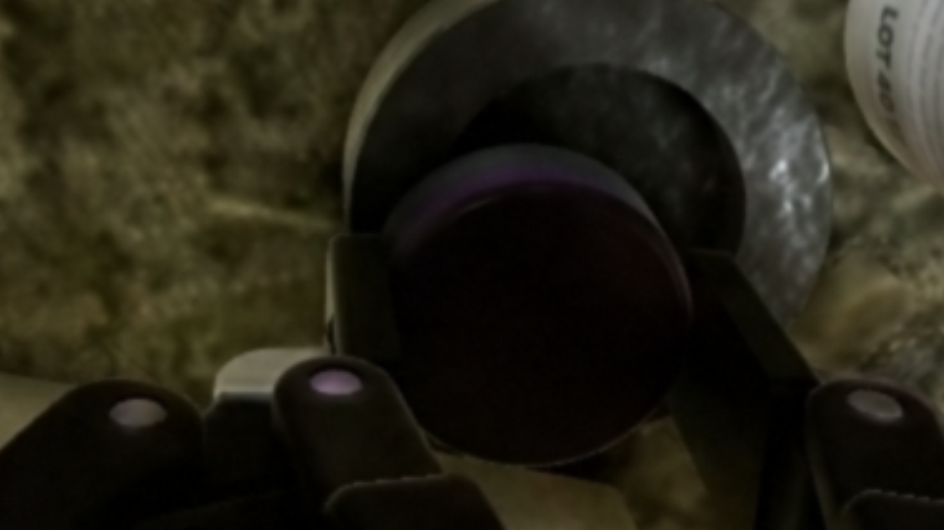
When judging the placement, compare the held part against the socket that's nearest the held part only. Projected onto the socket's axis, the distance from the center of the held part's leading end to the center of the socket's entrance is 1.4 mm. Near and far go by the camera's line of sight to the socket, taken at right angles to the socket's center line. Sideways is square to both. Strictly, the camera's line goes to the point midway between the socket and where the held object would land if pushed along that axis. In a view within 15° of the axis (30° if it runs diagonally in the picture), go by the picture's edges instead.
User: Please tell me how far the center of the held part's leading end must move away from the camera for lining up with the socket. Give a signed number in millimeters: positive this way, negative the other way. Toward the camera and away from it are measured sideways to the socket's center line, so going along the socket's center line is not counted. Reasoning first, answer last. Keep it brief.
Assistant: Leading end at (516, 281), socket at (589, 214)
Gap along the axis ≈ 1.4 mm
Pushed straight in, it lands at (515, 276)
Its miss has a component of 28.7 px away from the camera
Scale that way ≈ 7.05 px/mm
Offset = 28.7 / 7.05 = 4.1 mm
Answer: -4.1
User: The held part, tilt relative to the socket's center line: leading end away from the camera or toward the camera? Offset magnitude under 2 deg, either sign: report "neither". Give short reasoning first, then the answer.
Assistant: Leading end at (516, 281)
10 mm back along its center line: (530, 318)
If it were straight, that would be at (528, 314)
The difference has a component of 4.9 px away from the camera
At about 7.42 px/mm, that's 4.9 / 7.42 = 0.7 mm
Its back end leans asin(0.7 / 10) = 4° that way, so its leading end points toward the camera
Answer: toward
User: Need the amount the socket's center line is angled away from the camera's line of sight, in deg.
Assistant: 24 deg
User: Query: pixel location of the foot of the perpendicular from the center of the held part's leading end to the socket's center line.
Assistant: (591, 218)
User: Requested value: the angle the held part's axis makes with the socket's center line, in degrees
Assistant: 4 deg
